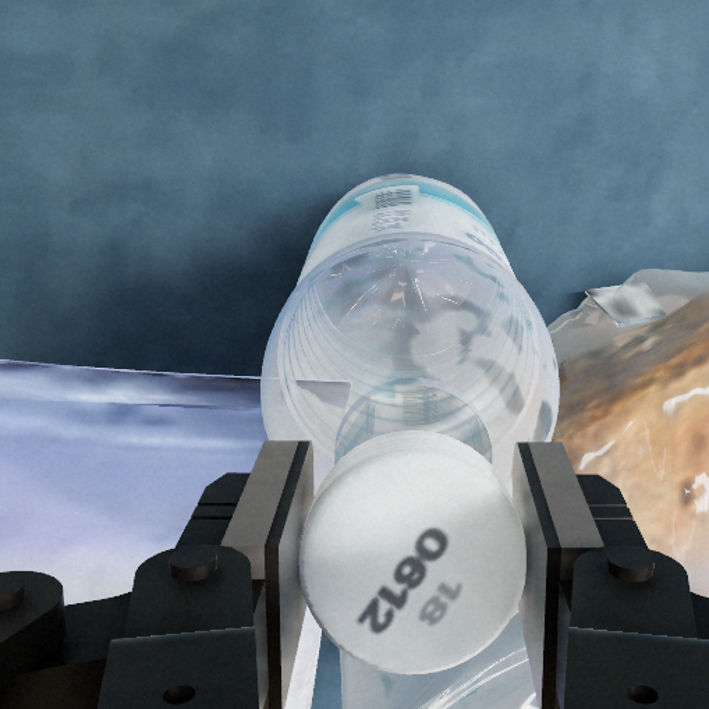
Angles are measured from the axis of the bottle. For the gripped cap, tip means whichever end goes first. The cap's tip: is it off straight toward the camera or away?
Away, by 11.6°.
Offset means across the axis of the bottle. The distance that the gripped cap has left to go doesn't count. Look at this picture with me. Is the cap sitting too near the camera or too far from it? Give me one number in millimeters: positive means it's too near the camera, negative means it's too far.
-3.4 mm
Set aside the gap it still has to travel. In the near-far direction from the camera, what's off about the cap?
It's too far from the camera.
